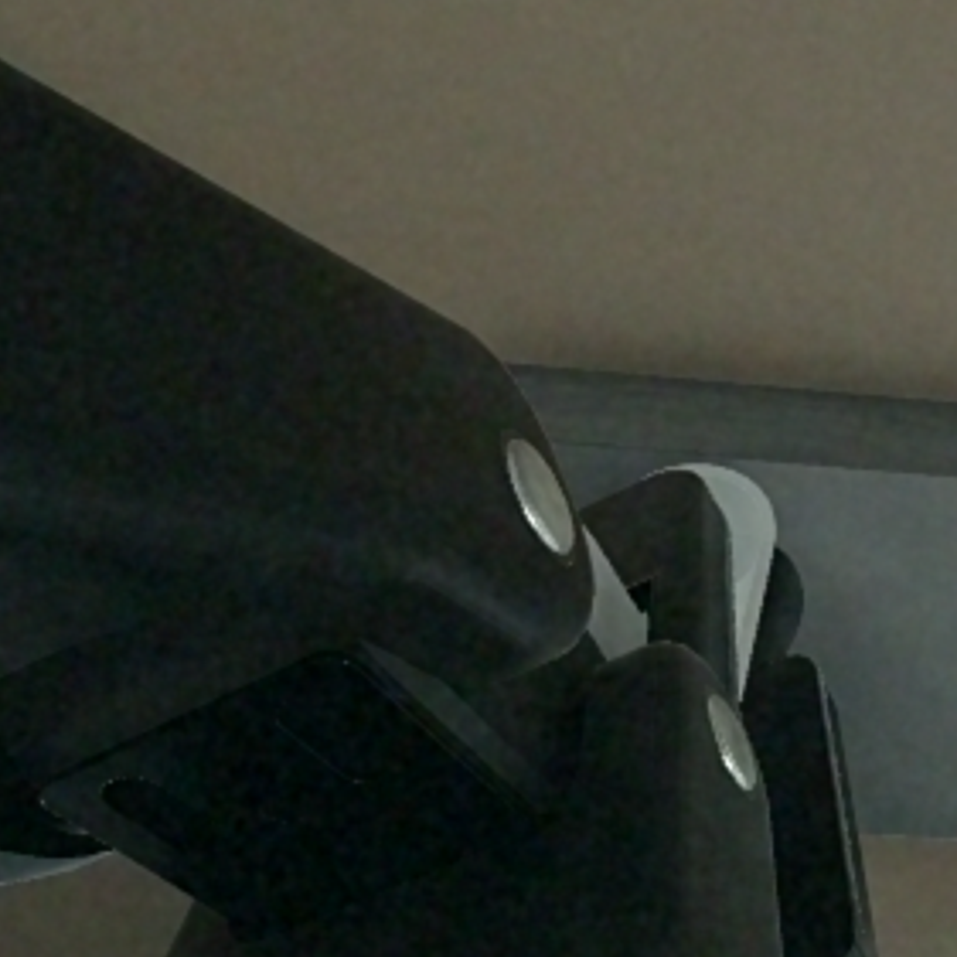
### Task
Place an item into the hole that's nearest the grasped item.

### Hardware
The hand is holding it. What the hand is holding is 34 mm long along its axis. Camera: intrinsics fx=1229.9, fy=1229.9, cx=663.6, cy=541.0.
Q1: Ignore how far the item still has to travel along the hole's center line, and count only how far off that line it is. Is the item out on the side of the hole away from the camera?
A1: No
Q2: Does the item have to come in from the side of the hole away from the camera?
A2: No
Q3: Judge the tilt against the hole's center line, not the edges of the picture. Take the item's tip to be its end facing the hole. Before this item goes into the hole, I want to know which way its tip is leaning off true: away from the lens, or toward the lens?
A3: Toward the lens
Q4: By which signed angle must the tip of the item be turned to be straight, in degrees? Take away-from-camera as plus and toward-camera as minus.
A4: +6°
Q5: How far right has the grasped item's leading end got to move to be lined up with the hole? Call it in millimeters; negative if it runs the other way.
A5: 0
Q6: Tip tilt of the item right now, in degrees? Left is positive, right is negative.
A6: -15°
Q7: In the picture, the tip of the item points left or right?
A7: right
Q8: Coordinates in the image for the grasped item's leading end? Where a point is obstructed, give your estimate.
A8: (698, 532)
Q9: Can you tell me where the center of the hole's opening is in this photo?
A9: (721, 611)
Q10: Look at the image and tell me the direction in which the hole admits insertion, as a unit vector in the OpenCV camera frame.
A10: [-0.06, -0.33, 0.94]
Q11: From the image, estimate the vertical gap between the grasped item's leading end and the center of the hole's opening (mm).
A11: 3 mm
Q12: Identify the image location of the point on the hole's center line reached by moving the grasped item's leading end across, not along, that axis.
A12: (725, 623)
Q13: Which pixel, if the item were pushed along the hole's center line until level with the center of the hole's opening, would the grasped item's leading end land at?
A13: (695, 522)
